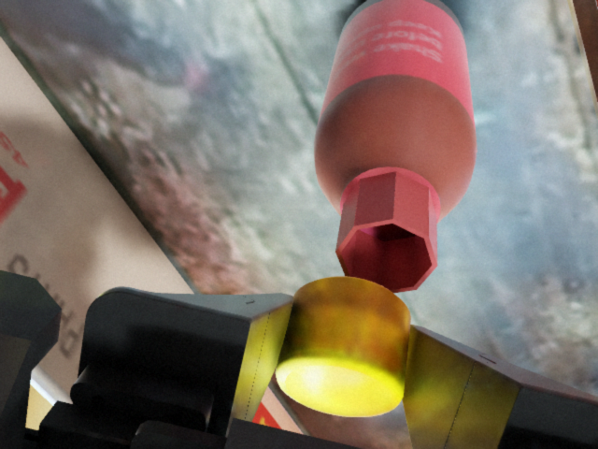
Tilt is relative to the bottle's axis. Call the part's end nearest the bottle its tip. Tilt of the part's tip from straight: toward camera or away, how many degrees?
Toward, 12°

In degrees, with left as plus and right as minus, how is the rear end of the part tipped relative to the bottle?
+3°

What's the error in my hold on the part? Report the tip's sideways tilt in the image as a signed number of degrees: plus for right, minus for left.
3°

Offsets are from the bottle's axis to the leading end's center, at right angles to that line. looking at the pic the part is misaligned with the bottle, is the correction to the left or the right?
to the right

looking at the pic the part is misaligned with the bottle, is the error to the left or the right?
to the left

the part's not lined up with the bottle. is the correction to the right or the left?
to the right

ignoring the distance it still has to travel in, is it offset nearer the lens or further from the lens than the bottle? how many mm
further from the lens, 12.5 mm

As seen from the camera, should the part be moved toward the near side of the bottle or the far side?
near
